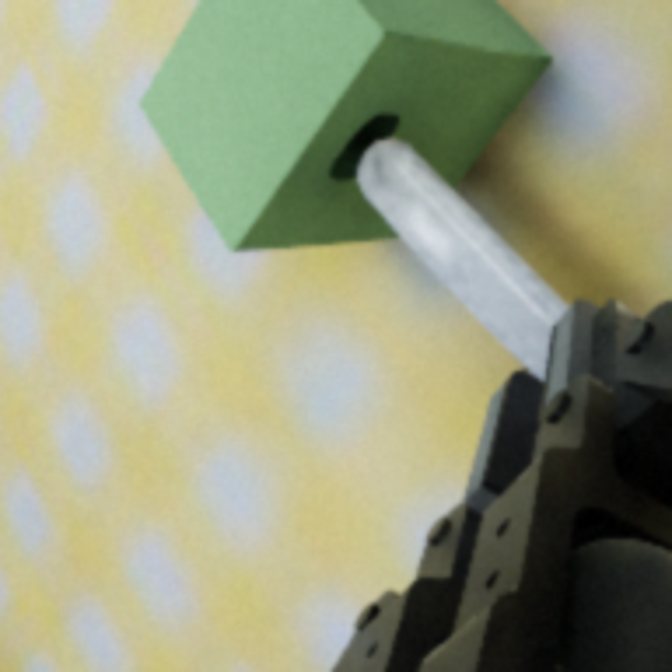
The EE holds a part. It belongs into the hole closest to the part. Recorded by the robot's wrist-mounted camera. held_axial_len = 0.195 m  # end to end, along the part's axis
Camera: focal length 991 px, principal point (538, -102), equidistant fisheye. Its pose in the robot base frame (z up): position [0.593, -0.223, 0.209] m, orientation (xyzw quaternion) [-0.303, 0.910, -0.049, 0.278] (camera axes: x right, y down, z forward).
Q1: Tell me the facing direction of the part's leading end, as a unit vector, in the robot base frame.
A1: [1.00, -0.04, 0.07]
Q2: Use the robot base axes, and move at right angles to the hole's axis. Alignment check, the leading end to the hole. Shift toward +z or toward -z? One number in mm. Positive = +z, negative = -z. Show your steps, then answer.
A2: Move to the right ≈ -0.5 mm, along [-0.04, -0.89, -0.45]
Move further from the camera ≈ 0.0 mm, along [0.02, 0.45, -0.89]
z: -0.5 × -0.45 + 0.0 × -0.89 = 0.2 mm
Answer: 0.2
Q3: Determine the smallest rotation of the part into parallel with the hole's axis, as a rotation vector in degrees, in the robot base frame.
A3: [0, 4, 0]
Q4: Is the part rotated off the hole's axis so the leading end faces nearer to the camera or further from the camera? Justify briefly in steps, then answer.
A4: If it were straight, the part would be seen about 62° from end-on
It's seen about 65° from end-on
Its rear end leans 65 - 62 = 3° further from the camera, so its leading end points nearer to the camera
Answer: nearer
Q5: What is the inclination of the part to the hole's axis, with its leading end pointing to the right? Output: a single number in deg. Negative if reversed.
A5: -2
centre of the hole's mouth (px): (364, 147)
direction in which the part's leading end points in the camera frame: [-0.67, -0.57, 0.47]
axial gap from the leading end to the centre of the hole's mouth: 1.0 mm
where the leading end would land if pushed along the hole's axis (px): (366, 146)
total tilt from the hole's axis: 4 deg
